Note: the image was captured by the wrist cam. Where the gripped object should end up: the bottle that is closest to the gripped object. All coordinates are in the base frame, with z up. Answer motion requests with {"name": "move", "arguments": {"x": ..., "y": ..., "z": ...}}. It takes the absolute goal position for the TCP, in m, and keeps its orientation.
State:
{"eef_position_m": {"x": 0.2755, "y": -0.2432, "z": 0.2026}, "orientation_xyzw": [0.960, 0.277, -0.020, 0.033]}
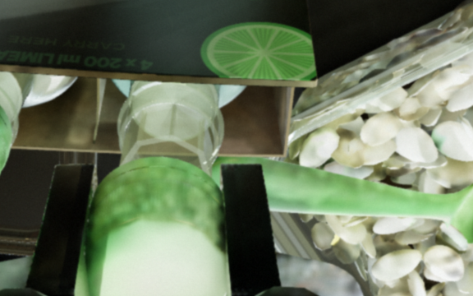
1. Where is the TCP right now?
{"x": 0.2755, "y": -0.2432, "z": 0.2026}
